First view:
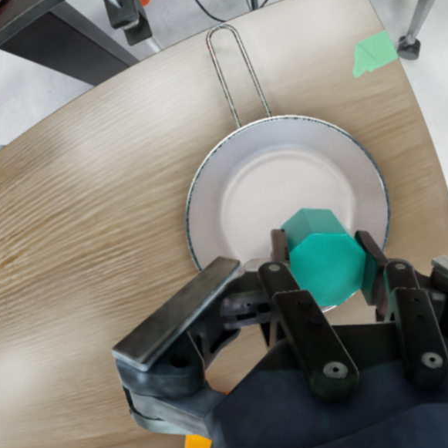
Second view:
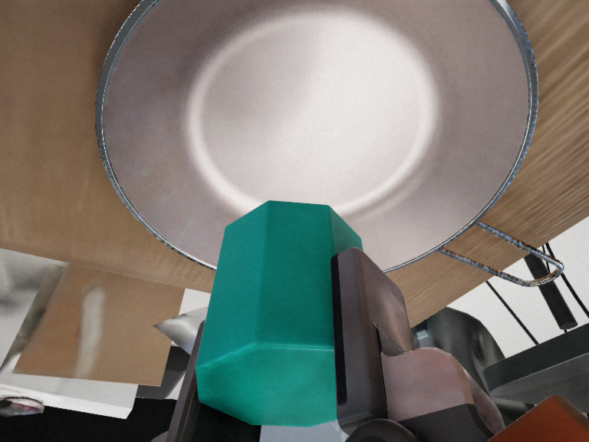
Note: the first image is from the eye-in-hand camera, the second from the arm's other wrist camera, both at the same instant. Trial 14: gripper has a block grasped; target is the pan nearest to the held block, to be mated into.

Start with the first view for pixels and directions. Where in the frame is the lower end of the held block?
[313, 239]
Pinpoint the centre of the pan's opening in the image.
[292, 223]
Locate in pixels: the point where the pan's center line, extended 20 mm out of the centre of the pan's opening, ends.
[296, 230]
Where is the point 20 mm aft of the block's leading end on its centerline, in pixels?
[319, 253]
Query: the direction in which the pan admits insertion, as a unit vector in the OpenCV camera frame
[-0.03, -0.15, 0.99]
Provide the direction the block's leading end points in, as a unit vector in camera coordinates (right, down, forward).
[0.02, -0.26, 0.97]
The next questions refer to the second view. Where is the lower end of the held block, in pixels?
[291, 251]
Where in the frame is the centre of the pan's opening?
[314, 177]
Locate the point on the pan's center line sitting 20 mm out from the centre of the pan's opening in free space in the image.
[318, 222]
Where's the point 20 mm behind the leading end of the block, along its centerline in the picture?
[290, 309]
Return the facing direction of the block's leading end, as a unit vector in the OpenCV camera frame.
[0.01, -0.66, 0.75]
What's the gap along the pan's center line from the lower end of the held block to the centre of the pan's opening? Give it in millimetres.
29 mm
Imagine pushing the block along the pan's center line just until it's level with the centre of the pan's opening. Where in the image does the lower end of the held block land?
[289, 182]
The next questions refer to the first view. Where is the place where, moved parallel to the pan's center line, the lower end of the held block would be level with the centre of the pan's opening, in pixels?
[304, 228]
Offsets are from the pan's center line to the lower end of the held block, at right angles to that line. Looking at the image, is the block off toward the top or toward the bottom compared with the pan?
It's off toward the bottom of the image.
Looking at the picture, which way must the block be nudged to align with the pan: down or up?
Up
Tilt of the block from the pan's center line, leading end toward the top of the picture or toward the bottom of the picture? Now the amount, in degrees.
7 deg up
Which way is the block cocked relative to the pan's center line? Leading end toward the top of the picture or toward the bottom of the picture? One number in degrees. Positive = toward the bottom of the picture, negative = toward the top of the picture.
-7
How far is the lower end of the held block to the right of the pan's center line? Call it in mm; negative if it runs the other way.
+8
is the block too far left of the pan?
no
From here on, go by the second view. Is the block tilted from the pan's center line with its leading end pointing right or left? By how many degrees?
2 deg right
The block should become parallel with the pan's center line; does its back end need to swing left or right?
right
